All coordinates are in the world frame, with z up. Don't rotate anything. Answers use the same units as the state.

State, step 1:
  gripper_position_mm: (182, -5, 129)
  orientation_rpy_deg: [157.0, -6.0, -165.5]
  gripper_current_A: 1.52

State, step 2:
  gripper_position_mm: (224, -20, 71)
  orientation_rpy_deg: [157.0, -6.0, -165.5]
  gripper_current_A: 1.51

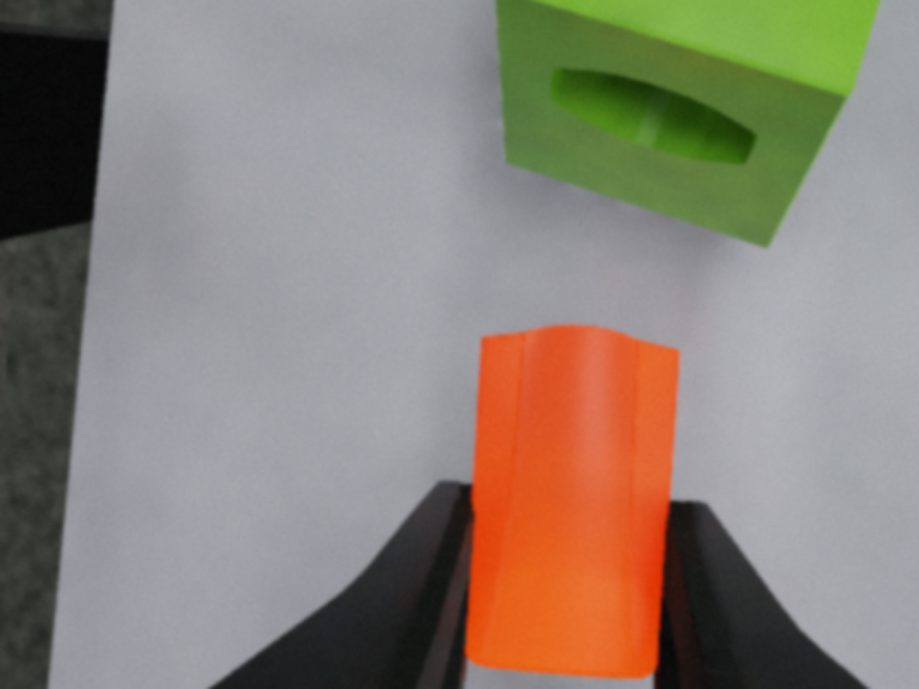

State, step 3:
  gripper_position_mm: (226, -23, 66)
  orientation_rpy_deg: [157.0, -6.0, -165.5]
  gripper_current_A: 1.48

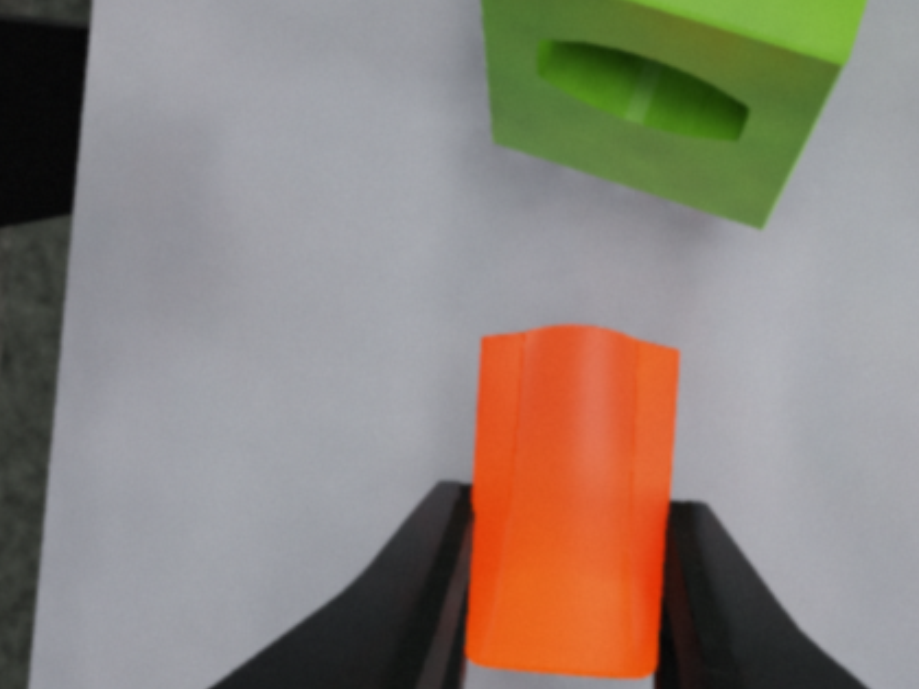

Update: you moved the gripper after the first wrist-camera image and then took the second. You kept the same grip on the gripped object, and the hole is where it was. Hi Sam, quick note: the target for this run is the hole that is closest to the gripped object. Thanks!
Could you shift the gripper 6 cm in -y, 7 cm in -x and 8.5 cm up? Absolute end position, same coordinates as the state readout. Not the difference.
(156, -83, 151)

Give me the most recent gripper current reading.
1.48 A

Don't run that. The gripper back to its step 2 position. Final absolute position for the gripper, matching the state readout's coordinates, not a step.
(224, -20, 71)
